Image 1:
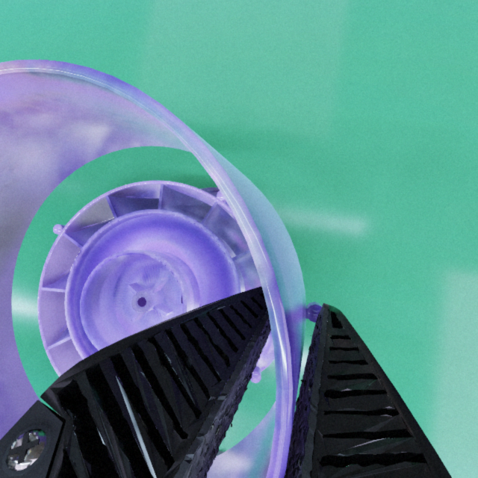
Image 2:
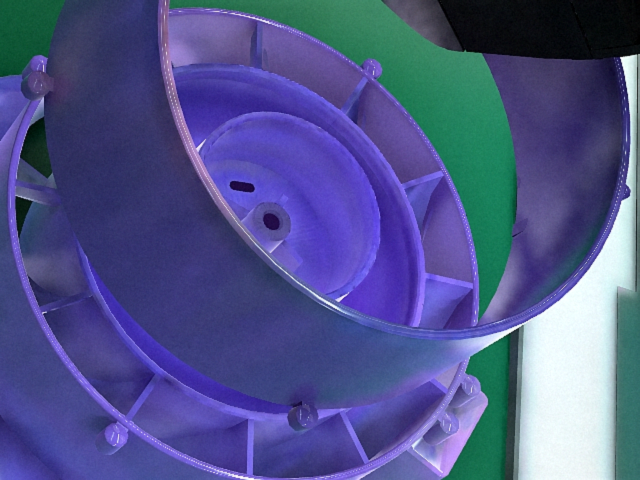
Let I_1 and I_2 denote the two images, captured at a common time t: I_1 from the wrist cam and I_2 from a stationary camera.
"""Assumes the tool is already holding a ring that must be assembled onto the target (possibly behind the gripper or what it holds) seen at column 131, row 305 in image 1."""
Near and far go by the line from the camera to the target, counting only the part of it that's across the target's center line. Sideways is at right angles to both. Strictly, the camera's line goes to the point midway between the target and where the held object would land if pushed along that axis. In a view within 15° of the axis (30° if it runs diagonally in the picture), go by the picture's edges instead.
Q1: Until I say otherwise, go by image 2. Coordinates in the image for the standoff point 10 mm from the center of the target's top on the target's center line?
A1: (307, 188)
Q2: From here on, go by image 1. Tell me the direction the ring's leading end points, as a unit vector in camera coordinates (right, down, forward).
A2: [0.20, 0.04, 0.98]
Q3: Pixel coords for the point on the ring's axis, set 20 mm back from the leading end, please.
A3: (97, 316)
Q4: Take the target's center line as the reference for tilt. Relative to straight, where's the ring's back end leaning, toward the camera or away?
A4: It's leaning away from the camera.
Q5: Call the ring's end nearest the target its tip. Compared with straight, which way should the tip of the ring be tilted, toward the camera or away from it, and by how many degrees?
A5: Away from the camera, 7°
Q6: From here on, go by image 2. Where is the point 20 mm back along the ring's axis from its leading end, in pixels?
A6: (341, 113)
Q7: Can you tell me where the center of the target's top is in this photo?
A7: (288, 205)
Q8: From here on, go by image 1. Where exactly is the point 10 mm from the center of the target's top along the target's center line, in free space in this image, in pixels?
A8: (119, 310)
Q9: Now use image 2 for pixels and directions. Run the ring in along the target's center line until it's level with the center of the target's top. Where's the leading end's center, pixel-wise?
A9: (271, 167)
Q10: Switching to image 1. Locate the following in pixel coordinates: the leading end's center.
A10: (137, 302)
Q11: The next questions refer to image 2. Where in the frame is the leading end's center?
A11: (298, 141)
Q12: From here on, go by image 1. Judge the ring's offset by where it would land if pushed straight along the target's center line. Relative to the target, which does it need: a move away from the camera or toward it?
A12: away
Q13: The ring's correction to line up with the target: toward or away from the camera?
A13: Away
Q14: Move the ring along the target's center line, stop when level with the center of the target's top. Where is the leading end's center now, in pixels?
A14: (152, 296)
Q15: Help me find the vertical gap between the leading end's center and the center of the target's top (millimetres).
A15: 14.3
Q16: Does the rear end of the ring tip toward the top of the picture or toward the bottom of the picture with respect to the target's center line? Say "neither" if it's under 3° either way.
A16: neither
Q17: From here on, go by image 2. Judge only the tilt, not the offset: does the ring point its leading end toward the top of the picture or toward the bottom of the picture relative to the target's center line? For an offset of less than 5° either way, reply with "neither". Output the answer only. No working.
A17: up
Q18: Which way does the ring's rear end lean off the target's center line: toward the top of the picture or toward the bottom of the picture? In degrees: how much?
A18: 7° down
